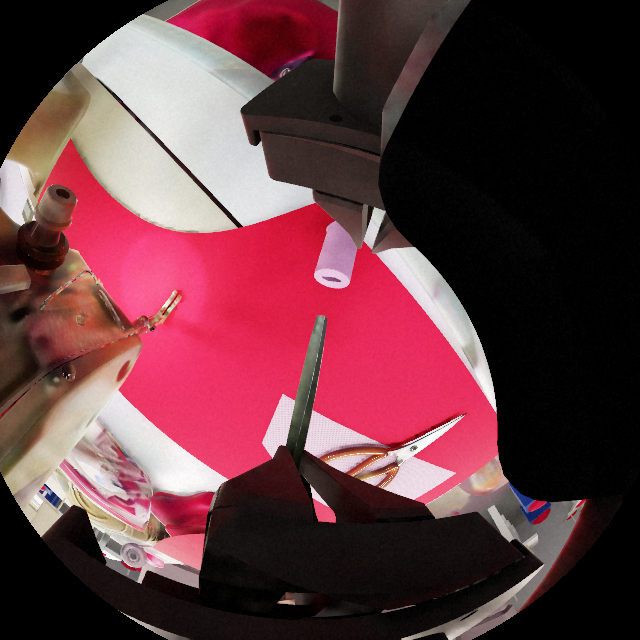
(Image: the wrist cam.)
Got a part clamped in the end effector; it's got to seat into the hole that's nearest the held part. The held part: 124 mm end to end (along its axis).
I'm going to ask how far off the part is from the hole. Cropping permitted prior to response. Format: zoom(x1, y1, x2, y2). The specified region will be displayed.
zoom(290, 250, 400, 360)
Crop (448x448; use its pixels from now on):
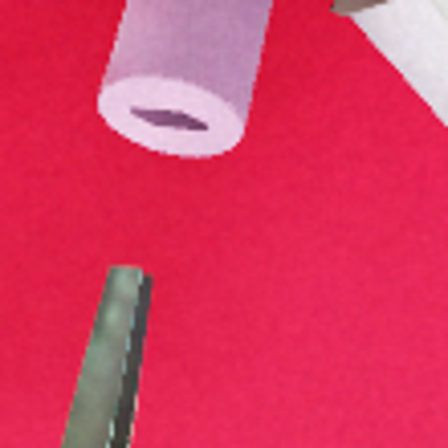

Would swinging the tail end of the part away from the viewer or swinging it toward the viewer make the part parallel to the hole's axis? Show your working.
If it were straight, the part would be seen about 70° from end-on
It's seen about 56° from end-on
Its tail end leans 70 - 56 = 14° toward the viewer, so its leading end points away from the viewer
Answer: Away

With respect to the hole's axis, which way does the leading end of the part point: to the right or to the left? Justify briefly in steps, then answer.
Leading end at (132,270)
20 mm back along its center line: (107,386)
If it were straight, that would be at (99,396)
The difference has a component of 6.0 px to the right
At about 7.06 px/mm, that's 6.0 / 7.06 = 0.8 mm
Its tail end leans asin(0.8 / 20) = 2° that way, so its leading end points to the left
Answer: Left

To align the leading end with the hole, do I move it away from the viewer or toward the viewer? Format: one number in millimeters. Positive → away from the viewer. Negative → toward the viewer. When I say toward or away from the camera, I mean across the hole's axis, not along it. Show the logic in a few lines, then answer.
Leading end at (132,270), hole at (169,119)
Gap along the axis ≈ 23.7 mm
Pushed straight in, it lands at (167,134)
Its miss has a component of 15.3 px away from the viewer
Scale that way ≈ 3.04 px/mm
Offset = 15.3 / 3.04 = 5.0 mm
Answer: -5.0

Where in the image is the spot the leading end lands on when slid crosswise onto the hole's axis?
(133,258)
